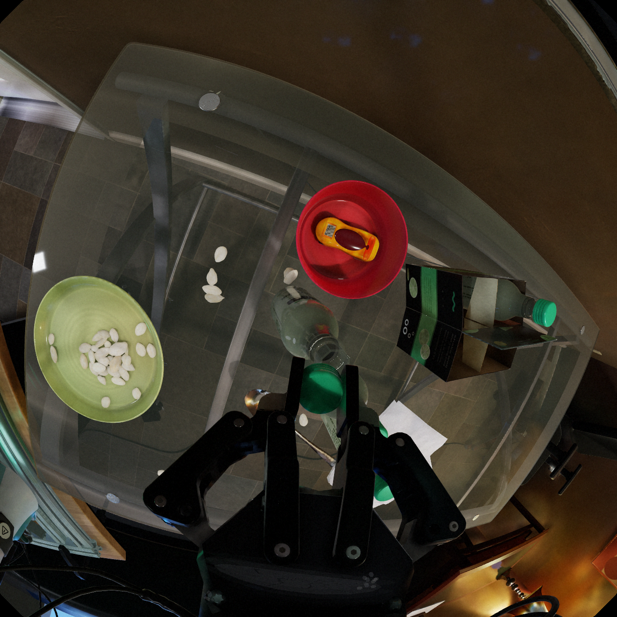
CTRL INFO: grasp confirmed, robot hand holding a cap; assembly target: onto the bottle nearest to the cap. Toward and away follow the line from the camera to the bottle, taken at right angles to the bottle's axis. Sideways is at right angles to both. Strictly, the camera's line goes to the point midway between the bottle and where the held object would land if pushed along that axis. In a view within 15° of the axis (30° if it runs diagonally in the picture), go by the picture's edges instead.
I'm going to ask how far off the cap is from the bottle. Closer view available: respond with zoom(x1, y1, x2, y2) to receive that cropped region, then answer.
zoom(240, 330, 370, 460)
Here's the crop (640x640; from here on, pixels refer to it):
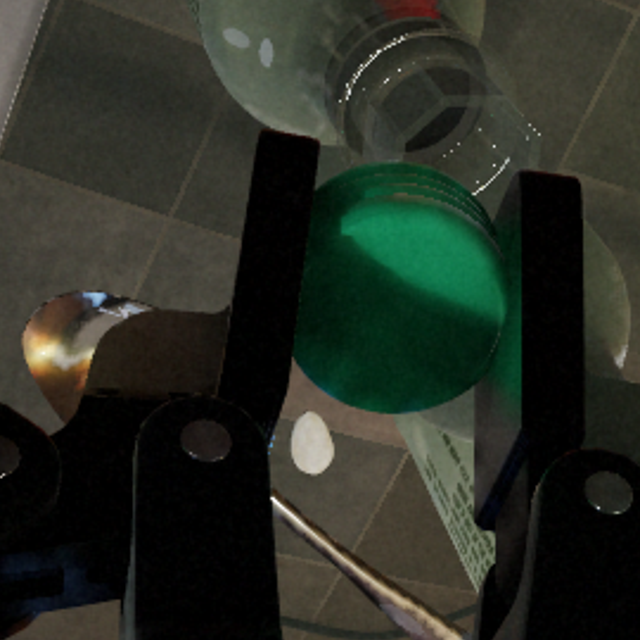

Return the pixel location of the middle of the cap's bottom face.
(390, 259)

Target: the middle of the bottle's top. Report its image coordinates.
(465, 168)

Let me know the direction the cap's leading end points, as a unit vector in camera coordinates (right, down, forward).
[-0.02, -0.13, 0.99]

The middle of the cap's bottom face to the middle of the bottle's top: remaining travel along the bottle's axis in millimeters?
6.4 mm

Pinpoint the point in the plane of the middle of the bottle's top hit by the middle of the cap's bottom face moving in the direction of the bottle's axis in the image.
(377, 235)

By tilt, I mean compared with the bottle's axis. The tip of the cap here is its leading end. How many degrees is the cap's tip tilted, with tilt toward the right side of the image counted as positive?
7°

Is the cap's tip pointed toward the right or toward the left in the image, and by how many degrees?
Toward the right, 7°

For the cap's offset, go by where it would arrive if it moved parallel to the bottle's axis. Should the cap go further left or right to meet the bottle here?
right

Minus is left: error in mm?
-13.8 mm

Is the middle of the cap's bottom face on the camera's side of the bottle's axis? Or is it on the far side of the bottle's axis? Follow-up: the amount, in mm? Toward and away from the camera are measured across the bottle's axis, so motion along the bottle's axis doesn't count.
far side, 1.2 mm

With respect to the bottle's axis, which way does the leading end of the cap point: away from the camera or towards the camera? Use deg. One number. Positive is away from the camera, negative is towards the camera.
11

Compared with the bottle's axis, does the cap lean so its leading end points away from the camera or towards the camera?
away
